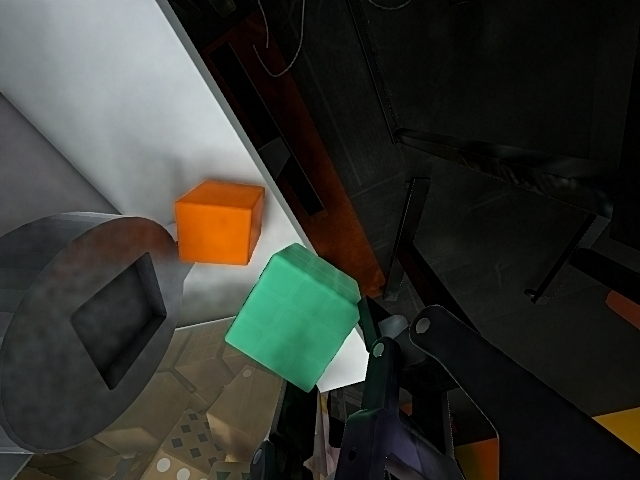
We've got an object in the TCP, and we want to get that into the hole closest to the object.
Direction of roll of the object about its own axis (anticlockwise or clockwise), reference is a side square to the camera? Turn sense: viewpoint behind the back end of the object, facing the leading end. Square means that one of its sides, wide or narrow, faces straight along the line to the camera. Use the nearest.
anticlockwise
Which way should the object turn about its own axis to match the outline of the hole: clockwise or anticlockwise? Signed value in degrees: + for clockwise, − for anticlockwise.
-20
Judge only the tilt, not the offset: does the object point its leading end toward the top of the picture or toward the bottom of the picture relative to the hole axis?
up
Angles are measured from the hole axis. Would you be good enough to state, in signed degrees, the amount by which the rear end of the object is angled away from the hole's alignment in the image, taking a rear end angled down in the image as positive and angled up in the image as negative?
+27°
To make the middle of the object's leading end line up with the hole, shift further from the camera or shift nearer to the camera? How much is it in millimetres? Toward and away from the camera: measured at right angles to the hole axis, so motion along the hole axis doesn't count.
further, 11 mm
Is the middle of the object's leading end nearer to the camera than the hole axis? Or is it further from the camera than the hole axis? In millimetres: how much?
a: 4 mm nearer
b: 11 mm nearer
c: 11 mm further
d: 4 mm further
b
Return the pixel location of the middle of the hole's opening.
(131, 316)
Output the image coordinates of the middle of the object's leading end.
(263, 282)
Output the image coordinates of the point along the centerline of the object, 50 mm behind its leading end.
(328, 323)
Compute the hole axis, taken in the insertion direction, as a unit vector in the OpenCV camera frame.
[-0.99, -0.09, -0.08]
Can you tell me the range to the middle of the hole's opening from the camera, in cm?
19.6 cm
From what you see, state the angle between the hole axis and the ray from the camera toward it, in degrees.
58°
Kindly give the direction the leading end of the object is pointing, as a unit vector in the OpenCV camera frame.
[-0.85, -0.53, 0.03]
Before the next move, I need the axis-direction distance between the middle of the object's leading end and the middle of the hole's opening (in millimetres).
82 mm
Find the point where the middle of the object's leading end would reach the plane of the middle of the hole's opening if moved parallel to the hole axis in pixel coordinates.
(132, 272)
